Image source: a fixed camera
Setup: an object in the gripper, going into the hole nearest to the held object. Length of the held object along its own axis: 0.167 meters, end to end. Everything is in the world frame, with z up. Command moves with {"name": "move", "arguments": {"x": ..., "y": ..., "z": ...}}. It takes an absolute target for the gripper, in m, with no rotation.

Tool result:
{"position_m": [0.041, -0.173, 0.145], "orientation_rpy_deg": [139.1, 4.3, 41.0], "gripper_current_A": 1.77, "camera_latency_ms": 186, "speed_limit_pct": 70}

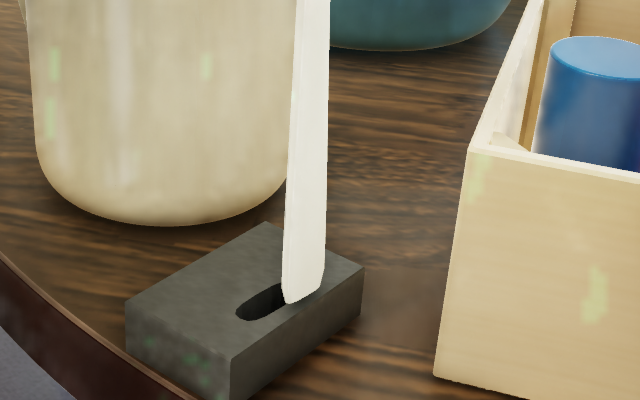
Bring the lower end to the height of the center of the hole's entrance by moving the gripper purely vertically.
{"name": "move", "arguments": {"x": 0.041, "y": -0.173, "z": 0.143}}
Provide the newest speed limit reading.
70%
